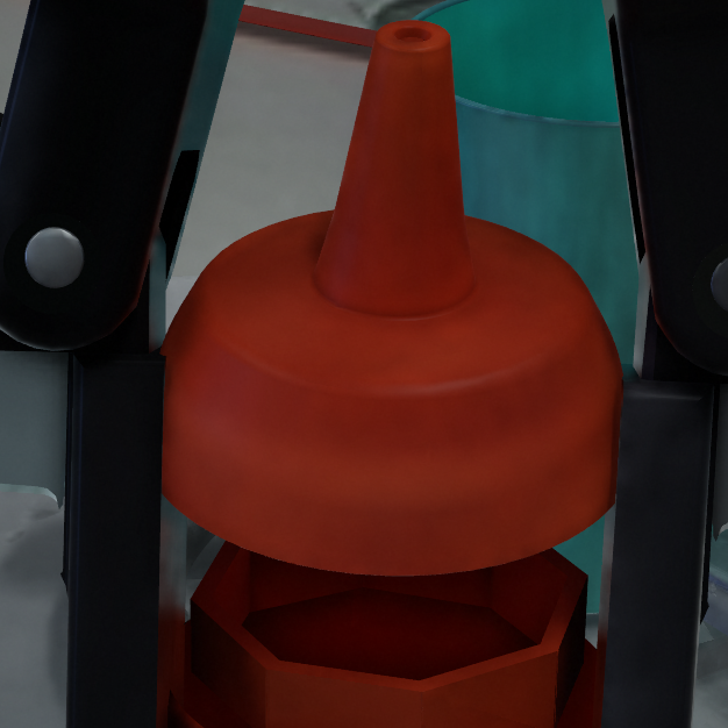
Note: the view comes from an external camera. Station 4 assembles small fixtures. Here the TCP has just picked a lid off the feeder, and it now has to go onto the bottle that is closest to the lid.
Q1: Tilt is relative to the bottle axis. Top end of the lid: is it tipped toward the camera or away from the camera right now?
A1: toward

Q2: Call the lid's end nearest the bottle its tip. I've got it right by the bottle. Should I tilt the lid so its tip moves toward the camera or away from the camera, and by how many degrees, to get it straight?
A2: Tip toward the camera, 4°

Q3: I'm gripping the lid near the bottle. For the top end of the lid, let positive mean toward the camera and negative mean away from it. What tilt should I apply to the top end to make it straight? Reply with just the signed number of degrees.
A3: -4
